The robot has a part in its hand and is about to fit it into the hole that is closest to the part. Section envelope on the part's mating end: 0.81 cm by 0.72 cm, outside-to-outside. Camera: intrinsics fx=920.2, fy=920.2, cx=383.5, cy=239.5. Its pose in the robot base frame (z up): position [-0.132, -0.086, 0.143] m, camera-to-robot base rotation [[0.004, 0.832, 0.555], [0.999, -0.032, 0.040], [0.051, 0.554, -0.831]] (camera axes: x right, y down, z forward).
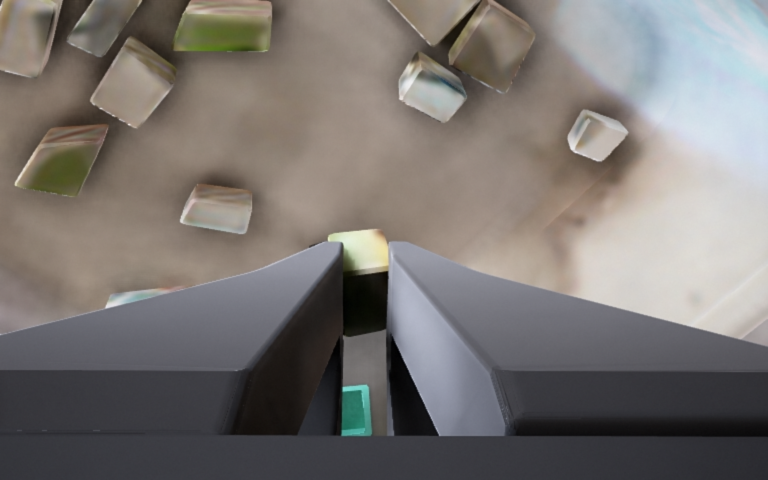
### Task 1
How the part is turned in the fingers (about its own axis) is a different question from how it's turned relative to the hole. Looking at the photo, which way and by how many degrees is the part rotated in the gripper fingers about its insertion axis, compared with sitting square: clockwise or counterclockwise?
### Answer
counterclockwise, 12.3°
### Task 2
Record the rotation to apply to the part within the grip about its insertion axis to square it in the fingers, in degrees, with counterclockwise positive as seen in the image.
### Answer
-12.3°
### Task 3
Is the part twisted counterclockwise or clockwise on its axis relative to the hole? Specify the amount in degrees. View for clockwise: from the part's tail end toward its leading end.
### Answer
Counterclockwise, 9.0°
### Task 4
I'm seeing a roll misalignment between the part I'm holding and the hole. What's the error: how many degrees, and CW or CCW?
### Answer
9.0° CCW
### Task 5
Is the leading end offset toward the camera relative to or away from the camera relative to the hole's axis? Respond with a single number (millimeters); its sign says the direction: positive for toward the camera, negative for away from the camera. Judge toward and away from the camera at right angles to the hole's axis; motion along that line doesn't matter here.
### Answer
-5.5
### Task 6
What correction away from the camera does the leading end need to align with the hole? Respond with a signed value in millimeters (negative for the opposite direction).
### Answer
-5.5
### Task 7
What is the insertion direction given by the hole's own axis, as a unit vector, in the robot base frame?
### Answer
[1.00, 0.08, 0.00]
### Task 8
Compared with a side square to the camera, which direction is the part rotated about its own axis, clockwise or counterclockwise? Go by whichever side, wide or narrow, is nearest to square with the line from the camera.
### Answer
Counterclockwise
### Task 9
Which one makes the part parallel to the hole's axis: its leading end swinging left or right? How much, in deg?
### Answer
Right, 4.6°
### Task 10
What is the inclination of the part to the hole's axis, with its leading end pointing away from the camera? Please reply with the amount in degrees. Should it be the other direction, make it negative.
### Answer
+11.2
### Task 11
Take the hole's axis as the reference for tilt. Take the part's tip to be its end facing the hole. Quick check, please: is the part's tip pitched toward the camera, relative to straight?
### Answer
No
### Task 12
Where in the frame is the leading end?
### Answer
(360, 314)
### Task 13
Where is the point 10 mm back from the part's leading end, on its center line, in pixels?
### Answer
(360, 263)
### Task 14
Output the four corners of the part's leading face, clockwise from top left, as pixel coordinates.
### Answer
(331, 296), (376, 289), (389, 332), (343, 340)
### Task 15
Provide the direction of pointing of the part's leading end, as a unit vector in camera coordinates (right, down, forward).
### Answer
[-0.02, 0.71, 0.70]
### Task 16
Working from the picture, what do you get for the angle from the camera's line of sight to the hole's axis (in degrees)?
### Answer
46.0°
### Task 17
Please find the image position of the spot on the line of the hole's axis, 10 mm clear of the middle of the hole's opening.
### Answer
(327, 359)
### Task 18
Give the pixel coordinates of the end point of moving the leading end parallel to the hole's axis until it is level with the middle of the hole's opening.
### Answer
(368, 381)
